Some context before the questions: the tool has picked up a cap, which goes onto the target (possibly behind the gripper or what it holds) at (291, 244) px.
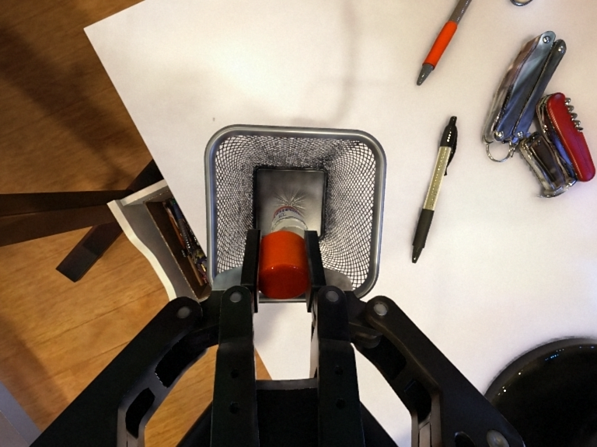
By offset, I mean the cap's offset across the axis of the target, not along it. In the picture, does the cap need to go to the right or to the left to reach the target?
It needs to go to the right.
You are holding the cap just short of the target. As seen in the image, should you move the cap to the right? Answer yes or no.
Yes
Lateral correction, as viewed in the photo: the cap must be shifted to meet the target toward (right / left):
Right
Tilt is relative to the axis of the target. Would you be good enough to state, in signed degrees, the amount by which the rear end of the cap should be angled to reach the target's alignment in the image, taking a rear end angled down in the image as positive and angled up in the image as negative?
-29°
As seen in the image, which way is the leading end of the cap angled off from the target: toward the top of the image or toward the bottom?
top
